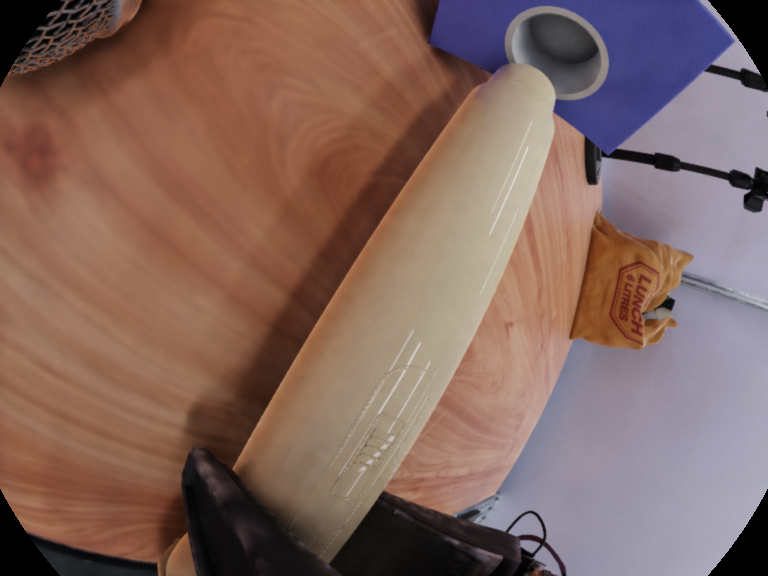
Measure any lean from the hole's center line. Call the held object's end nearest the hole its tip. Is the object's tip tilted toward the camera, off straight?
Yes.
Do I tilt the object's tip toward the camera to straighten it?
No.
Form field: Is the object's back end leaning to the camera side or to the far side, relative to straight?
The back end leans 3° to the far side.
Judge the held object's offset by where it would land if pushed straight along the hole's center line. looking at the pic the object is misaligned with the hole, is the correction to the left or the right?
to the right
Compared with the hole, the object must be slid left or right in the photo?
Right
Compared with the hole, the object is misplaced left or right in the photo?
Left
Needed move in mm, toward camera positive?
19.0 mm
